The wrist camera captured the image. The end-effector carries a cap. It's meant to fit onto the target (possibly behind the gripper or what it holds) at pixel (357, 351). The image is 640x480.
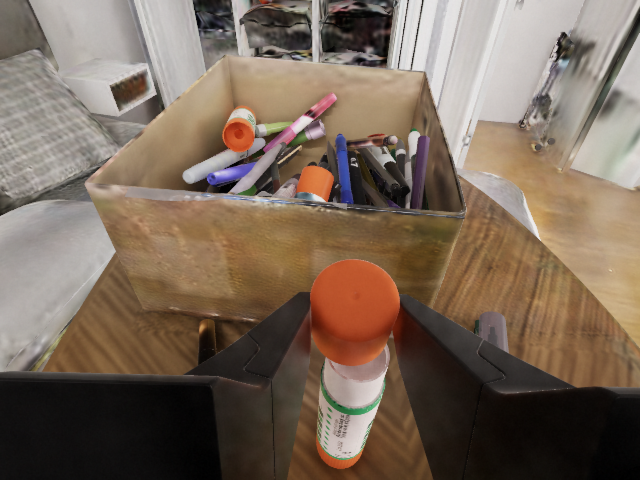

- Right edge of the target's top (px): (389, 359)
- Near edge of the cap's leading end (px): (342, 365)
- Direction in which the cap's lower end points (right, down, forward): [0.01, 0.58, 0.81]
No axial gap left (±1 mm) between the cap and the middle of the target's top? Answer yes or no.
No
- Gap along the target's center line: 14.6 mm
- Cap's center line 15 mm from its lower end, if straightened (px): (354, 299)
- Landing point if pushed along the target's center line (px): (346, 349)
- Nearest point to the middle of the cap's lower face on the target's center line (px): (362, 329)
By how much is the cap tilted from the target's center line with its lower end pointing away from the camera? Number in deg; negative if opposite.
+12
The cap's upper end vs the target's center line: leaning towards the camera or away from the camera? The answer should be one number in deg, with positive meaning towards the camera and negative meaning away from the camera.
+12
